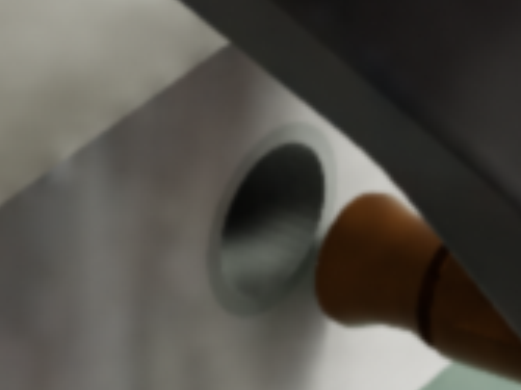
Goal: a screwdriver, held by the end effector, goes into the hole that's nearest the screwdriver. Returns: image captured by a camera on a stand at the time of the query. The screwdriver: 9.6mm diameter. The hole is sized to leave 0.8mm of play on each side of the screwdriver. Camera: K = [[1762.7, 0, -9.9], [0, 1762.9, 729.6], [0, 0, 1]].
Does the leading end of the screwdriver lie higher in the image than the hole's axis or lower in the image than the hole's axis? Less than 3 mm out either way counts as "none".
none

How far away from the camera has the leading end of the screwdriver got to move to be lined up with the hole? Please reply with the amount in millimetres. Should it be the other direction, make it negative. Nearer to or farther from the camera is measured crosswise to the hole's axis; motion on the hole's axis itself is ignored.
-5.2

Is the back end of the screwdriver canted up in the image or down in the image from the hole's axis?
up

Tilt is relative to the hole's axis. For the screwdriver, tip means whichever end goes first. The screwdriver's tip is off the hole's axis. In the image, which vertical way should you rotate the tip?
Up
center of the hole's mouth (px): (273, 222)
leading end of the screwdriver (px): (353, 257)
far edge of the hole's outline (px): (314, 238)
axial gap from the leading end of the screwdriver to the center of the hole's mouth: 4.1 mm
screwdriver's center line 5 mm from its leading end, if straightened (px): (409, 279)
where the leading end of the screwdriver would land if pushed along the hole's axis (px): (309, 239)
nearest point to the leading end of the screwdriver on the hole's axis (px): (318, 239)
